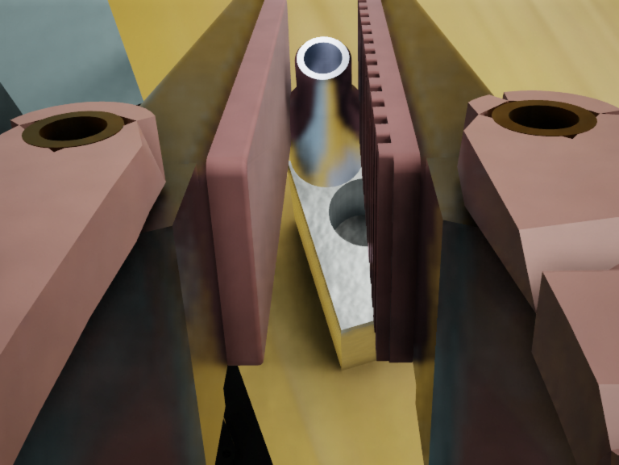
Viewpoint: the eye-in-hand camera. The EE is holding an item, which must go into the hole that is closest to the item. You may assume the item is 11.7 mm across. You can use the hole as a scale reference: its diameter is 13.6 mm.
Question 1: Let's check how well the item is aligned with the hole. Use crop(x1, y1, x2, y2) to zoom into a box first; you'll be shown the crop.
crop(160, 0, 480, 320)
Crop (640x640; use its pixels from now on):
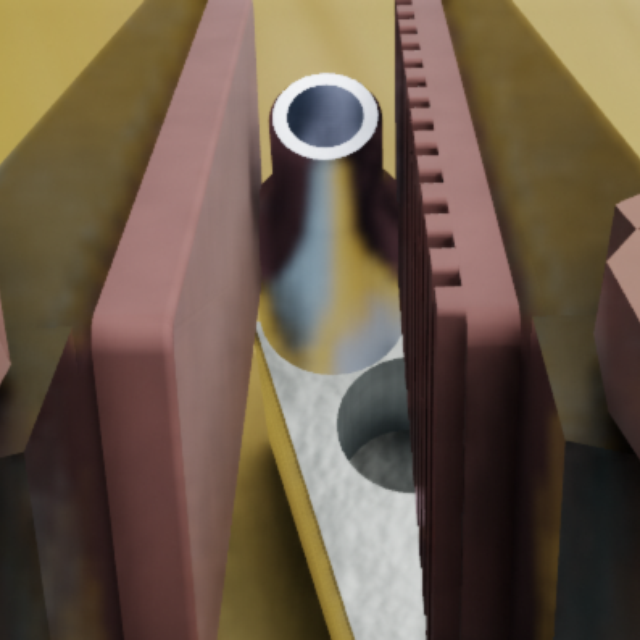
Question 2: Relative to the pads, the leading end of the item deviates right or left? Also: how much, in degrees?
0°
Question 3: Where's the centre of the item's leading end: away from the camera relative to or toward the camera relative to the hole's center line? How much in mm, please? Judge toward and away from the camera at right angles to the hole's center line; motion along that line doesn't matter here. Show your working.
Leading end at [333, 312], hole at [412, 423]
Gap along the axis ≈ 17.4 mm
Pushed straight in, it lands at [338, 411]
Its miss has a component of 12.1 px away from the camera
Scale that way ≈ 9.94 px/mm
Offset = 12.1 / 9.94 = 1.2 mm
Final answer: 1.2 mm away
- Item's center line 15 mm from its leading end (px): [328, 204]
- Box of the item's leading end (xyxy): [260, 250, 406, 377]
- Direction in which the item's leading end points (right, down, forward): [0.04, 0.41, 0.91]
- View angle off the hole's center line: 27°
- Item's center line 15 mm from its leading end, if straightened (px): [327, 202]
